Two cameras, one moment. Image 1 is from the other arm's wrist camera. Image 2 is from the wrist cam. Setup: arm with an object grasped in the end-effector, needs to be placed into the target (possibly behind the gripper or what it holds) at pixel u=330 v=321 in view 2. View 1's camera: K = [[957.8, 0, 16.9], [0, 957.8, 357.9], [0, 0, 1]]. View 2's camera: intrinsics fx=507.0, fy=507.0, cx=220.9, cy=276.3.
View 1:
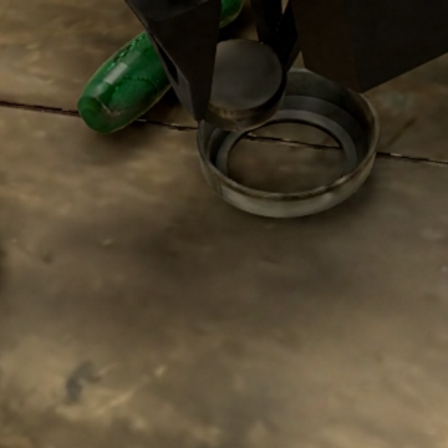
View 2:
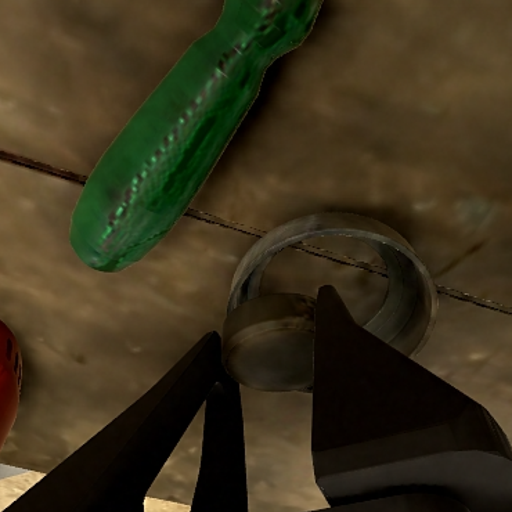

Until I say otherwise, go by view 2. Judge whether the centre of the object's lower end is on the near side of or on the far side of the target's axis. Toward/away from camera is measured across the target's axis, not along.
near side

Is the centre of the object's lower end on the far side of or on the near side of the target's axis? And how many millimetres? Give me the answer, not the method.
near side, 10 mm

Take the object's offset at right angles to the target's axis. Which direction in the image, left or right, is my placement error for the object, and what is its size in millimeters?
Left, 15 mm

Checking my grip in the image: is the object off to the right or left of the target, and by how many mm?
Left, 15 mm

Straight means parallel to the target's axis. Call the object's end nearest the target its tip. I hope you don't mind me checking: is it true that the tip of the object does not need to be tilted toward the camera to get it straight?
Yes

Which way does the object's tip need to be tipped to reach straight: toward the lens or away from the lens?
Away from the lens, by 13.2°.
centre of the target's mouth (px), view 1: (286, 128)
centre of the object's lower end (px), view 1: (237, 93)
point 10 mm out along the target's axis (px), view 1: (287, 107)
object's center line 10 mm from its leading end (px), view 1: (239, 76)
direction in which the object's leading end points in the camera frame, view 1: [0.15, 0.33, 0.93]
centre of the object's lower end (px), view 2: (278, 329)
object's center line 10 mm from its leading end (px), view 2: (282, 360)
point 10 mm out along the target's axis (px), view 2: (335, 342)
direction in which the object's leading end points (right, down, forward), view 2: [-0.02, -0.72, 0.69]
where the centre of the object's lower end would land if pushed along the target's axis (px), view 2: (276, 302)
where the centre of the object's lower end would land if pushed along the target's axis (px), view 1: (237, 120)

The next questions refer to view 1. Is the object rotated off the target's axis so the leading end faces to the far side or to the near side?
far side

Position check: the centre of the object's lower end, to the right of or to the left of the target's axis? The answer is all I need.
left
